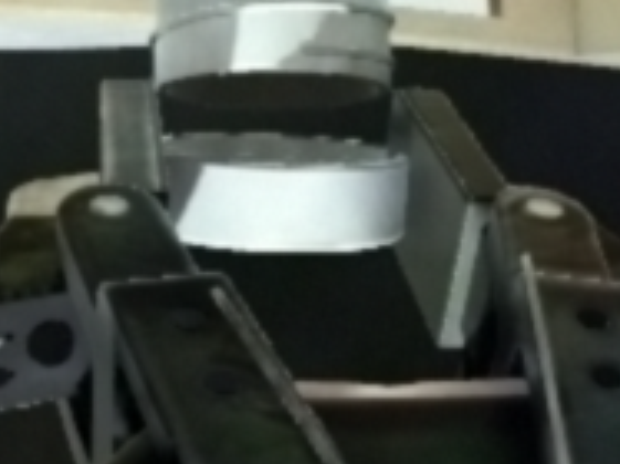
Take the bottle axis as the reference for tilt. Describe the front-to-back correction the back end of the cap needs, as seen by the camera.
Leaning toward the camera
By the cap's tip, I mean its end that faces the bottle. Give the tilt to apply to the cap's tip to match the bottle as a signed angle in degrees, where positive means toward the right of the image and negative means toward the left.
-2°
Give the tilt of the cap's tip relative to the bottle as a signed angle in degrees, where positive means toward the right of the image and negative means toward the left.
+2°
